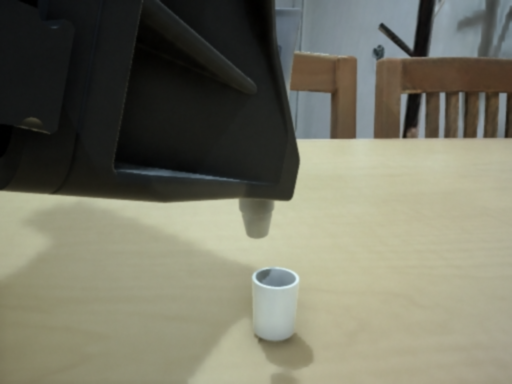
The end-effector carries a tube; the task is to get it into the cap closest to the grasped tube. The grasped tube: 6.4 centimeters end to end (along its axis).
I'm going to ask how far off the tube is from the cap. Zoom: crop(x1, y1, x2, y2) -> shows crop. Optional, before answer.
crop(170, 190, 340, 360)
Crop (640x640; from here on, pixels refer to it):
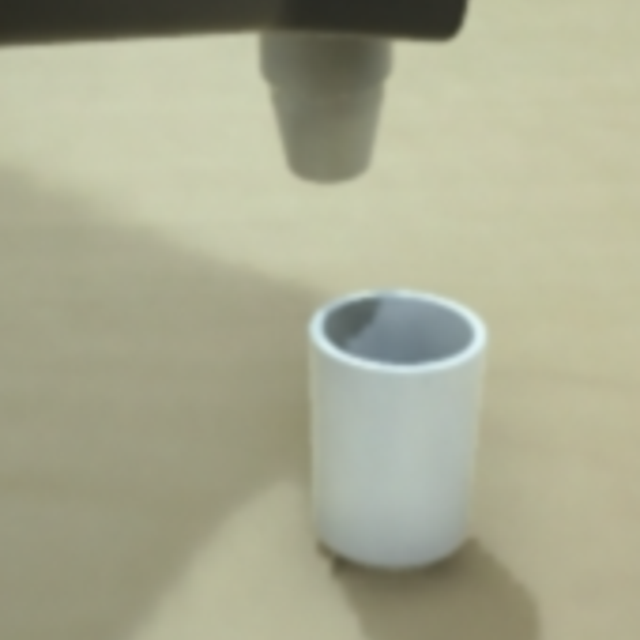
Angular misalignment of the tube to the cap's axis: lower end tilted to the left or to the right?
right
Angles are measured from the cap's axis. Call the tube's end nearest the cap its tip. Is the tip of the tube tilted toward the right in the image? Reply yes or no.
yes
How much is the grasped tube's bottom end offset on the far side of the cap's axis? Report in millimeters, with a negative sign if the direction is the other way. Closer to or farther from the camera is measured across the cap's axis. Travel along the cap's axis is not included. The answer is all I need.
-2.8
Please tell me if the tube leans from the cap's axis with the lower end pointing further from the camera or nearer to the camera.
further
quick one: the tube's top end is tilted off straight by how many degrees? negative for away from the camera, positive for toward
+8°
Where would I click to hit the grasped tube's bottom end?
(329, 167)
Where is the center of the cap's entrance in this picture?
(398, 329)
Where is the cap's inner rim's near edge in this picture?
(398, 365)
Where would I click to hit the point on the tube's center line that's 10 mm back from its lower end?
(326, 56)
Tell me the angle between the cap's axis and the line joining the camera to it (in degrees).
63
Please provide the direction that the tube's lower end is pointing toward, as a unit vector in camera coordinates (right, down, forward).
[0.02, 0.91, 0.41]
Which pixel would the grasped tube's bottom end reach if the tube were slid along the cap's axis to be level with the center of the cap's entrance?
(322, 340)
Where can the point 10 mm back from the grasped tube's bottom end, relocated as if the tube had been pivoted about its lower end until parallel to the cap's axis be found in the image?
(333, 49)
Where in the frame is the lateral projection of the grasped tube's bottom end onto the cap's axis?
(406, 158)
